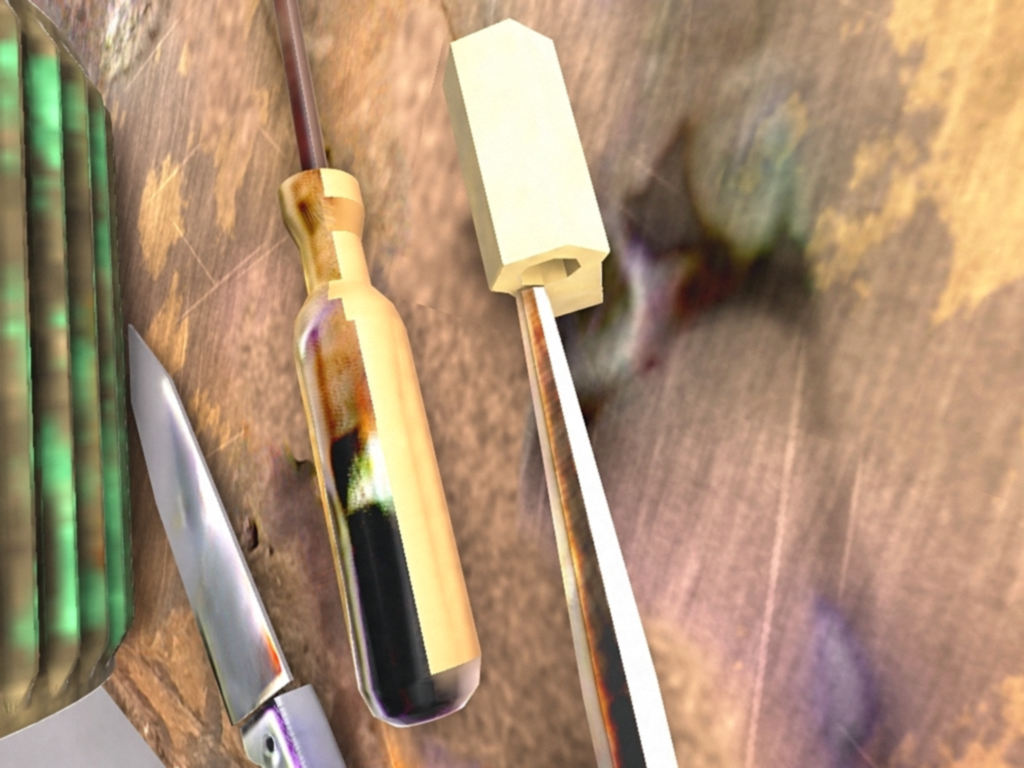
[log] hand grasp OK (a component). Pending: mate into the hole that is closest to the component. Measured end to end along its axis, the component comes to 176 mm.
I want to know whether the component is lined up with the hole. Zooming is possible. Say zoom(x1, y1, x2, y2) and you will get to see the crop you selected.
zoom(390, 200, 640, 450)
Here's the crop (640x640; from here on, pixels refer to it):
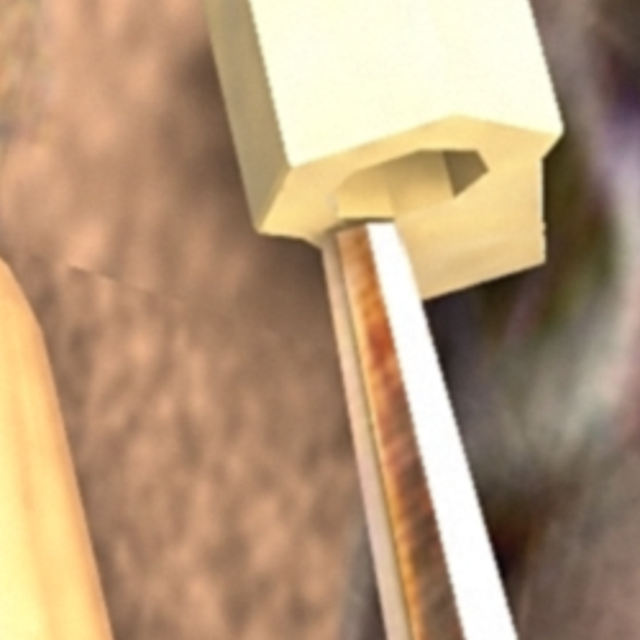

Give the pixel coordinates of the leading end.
x=361, y=238

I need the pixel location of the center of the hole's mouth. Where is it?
x=406, y=185

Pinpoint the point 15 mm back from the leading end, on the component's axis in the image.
x=405, y=436

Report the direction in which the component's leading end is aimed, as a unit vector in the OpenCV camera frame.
[-0.21, -0.96, 0.19]

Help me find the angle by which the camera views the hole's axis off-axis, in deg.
70

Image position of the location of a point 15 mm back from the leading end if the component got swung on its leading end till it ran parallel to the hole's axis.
x=408, y=434

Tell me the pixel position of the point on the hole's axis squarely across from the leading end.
x=410, y=198

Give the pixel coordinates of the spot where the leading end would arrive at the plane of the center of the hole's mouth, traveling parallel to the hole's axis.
x=357, y=225

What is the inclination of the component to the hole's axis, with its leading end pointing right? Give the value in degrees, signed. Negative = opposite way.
1

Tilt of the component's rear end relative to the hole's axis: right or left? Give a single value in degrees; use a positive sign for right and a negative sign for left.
-1

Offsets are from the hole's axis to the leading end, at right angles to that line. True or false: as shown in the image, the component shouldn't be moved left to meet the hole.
True

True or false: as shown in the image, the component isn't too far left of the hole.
False

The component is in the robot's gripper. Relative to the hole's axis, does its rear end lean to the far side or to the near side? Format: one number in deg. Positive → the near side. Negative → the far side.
-1

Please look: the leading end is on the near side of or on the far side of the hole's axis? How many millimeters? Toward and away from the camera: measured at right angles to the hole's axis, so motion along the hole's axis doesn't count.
5.5 mm to the far side

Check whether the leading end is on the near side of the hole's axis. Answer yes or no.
No

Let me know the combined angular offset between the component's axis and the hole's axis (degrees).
2

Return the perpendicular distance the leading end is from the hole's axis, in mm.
6.9
